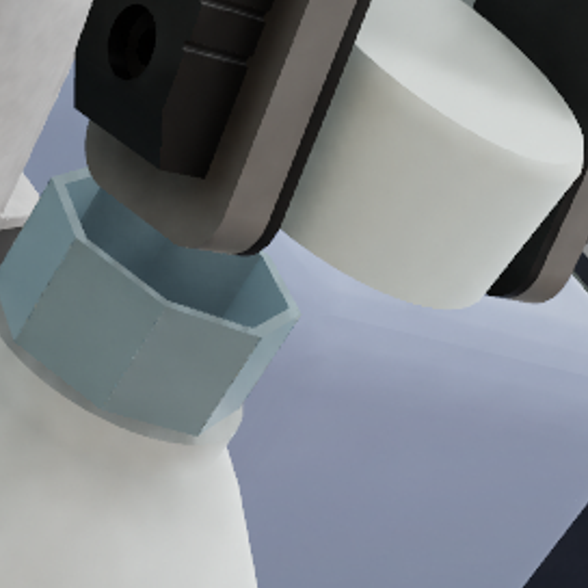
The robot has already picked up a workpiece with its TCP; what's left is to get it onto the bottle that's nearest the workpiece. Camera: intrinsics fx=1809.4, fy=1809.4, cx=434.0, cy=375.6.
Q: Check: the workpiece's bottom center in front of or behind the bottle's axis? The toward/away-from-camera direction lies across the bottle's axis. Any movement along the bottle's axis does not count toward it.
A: In front
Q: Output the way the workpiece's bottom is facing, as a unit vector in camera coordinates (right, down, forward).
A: [-0.58, 0.70, 0.42]
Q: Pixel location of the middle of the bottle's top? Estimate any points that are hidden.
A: [179, 247]
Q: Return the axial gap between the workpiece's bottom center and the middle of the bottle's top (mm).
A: 20
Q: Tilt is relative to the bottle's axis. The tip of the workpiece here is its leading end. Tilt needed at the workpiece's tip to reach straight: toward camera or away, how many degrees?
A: Toward, 4°
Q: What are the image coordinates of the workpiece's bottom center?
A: [340, 182]
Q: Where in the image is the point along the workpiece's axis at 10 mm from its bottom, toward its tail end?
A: [398, 105]
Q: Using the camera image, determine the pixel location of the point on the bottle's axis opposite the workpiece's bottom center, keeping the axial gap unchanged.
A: [271, 97]
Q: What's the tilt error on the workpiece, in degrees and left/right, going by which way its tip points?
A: 3° left
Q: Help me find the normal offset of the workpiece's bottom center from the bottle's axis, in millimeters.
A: 16
